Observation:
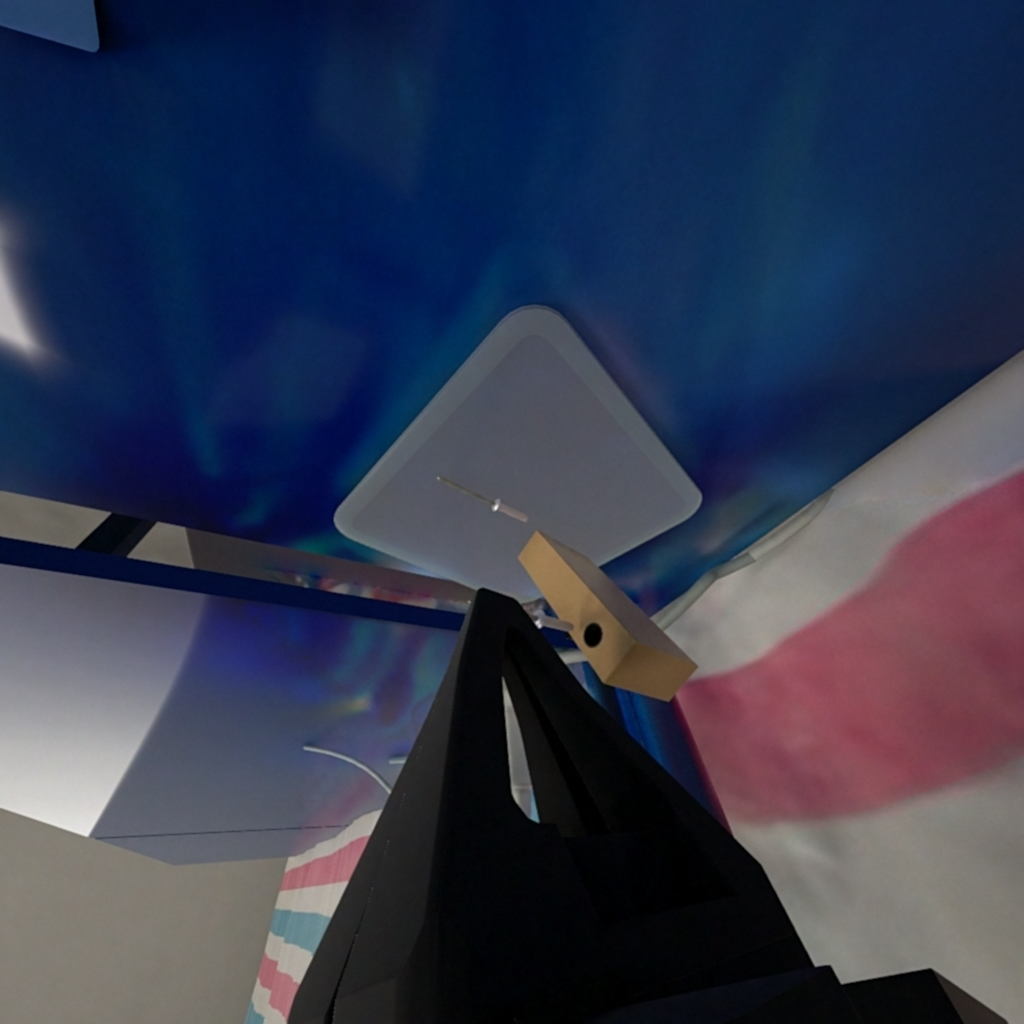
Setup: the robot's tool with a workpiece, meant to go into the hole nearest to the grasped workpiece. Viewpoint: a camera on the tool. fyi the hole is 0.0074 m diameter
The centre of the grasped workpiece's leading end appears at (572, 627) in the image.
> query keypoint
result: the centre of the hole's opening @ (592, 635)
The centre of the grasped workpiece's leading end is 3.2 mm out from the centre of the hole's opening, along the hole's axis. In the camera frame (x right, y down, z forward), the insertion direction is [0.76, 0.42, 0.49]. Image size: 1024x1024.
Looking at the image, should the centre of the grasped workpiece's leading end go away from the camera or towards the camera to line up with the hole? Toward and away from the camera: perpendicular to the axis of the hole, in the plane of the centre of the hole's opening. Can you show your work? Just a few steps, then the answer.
Leading end at (572, 627), hole at (592, 635)
Gap along the axis ≈ 3.2 mm
Pushed straight in, it lands at (577, 629)
Its miss has a component of 15.8 px away from the camera
Scale that way ≈ 2.14 px/mm
Offset = 15.8 / 2.14 = 7.4 mm
Answer: towards

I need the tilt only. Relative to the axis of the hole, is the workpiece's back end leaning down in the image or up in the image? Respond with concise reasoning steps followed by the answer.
Leading end at (572, 627)
30 mm back along its center line: (511, 612)
If it were straight, that would be at (509, 603)
The difference has a component of 7.1 px down in the image
At about 3.23 px/mm, that's 7.1 / 3.23 = 2.2 mm
Its back end leans asin(2.2 / 30) = 4° that way, so its leading end points up in the image
Answer: down

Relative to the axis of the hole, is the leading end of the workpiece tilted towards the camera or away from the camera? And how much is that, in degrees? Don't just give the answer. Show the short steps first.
Leading end at (572, 627)
30 mm back along its center line: (511, 612)
If it were straight, that would be at (509, 603)
The difference has a component of 4.3 px towards the camera
At about 1.83 px/mm, that's 4.3 / 1.83 = 2.3 mm
Its back end leans asin(2.3 / 30) = 4° that way, so its leading end points away from the camera
Answer: away, 4°

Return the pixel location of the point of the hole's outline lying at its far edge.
(585, 632)

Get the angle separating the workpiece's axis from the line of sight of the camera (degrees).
40°

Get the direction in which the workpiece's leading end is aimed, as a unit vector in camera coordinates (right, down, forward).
[0.74, 0.35, 0.57]

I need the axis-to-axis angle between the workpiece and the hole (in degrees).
6°
